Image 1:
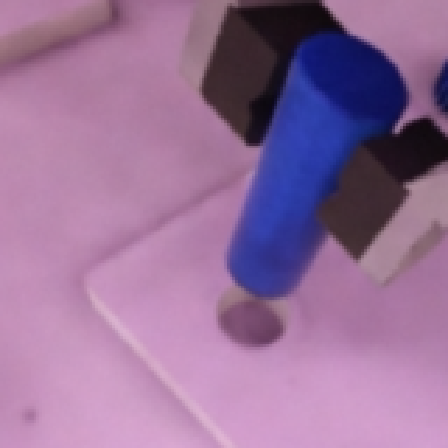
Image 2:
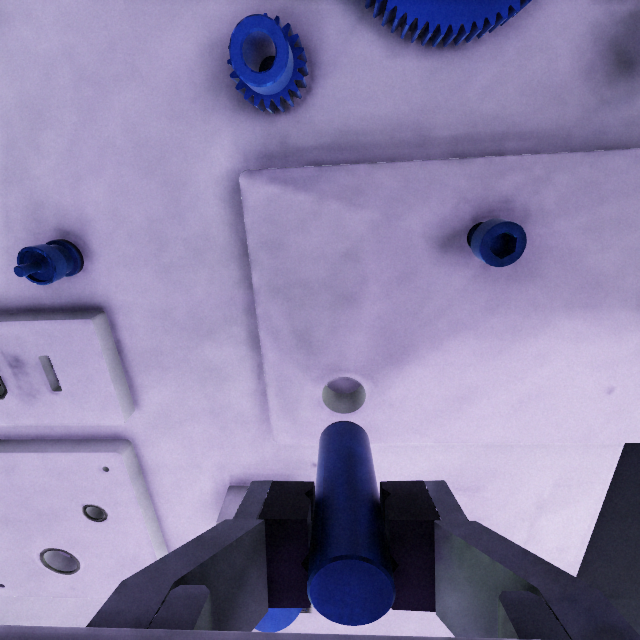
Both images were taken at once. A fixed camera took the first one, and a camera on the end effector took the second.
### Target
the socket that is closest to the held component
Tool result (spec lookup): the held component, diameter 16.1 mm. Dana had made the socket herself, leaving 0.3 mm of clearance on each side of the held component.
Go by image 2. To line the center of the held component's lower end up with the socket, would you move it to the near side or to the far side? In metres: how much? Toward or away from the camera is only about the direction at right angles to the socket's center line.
0.0004 m to the far side

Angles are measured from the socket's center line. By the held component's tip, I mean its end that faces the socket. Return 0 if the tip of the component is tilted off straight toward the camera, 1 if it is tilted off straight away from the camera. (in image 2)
1

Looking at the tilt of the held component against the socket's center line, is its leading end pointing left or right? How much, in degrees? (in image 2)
1° left
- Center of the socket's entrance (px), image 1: (254, 312)
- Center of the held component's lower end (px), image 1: (265, 264)
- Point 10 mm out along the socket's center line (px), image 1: (257, 296)
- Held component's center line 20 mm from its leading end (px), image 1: (294, 204)
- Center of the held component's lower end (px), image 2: (344, 443)
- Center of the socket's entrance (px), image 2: (343, 395)
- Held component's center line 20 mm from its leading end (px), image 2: (346, 485)
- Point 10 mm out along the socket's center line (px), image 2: (344, 412)
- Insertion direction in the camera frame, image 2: [0.05, -0.39, 0.92]
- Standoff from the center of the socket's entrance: 0.0260 m
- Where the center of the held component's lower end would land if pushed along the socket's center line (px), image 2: (343, 394)
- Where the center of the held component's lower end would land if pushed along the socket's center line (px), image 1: (255, 311)
